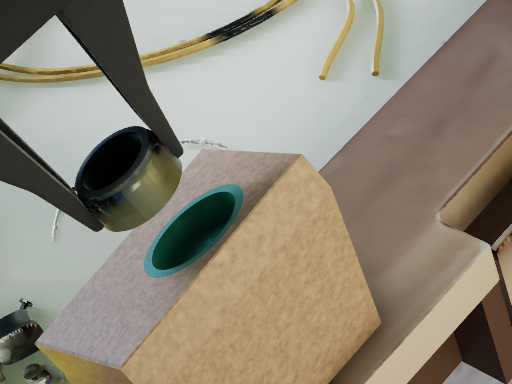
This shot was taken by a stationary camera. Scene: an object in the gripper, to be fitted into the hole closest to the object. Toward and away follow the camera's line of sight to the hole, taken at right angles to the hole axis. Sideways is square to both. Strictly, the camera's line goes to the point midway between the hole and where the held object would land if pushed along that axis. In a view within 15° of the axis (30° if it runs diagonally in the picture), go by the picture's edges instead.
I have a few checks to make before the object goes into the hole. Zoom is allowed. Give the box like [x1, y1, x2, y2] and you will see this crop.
[70, 120, 300, 350]
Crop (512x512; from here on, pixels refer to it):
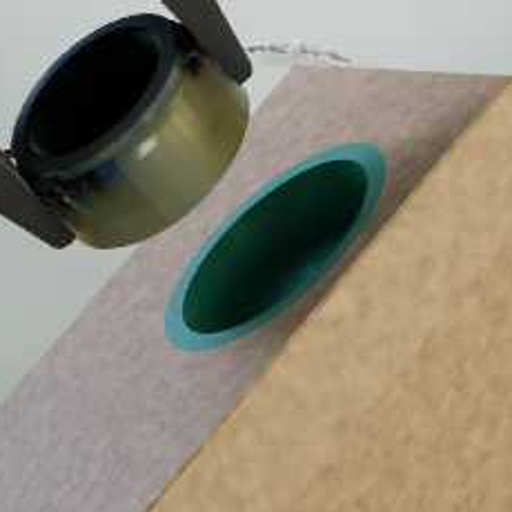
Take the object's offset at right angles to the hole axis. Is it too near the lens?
No
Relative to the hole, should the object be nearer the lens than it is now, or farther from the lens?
Nearer
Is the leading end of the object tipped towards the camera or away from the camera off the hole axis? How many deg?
Away, 9.4°
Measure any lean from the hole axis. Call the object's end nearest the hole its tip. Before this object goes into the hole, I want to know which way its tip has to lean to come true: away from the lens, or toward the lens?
Toward the lens
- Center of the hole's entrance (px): x=274, y=245
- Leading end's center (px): x=161, y=164
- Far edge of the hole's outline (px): x=243, y=213
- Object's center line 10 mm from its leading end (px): x=123, y=123
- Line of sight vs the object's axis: 60.0°
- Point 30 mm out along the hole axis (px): x=151, y=112
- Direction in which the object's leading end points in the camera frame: [0.56, 0.63, 0.54]
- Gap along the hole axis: 0.0195 m
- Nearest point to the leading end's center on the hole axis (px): x=194, y=159
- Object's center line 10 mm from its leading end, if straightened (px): x=120, y=119
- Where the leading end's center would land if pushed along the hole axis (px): x=240, y=249
